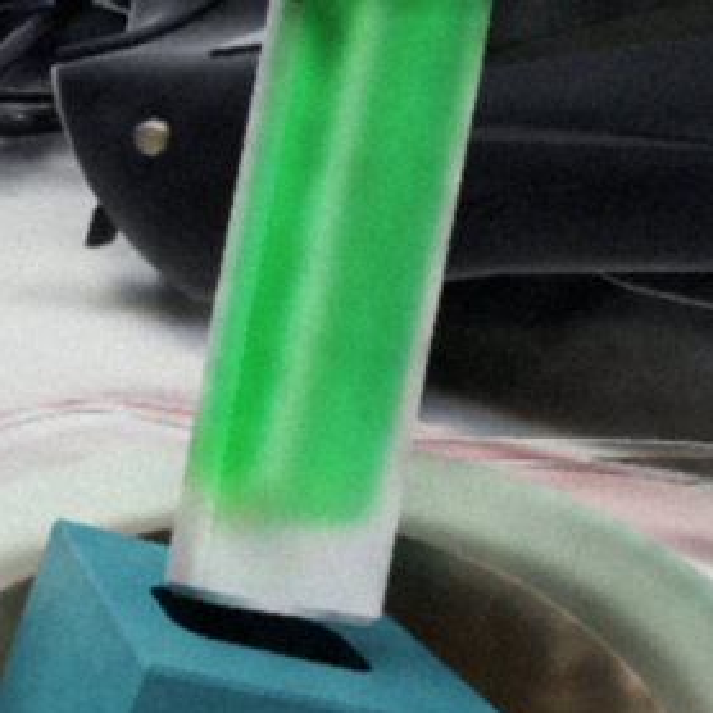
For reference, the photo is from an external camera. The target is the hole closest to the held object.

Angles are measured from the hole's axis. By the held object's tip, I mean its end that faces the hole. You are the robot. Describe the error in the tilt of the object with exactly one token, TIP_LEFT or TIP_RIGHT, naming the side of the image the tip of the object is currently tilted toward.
TIP_RIGHT
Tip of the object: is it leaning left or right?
Right.
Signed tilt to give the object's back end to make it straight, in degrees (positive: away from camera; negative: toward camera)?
-12°
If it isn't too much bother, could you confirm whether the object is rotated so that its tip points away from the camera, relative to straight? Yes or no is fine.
No
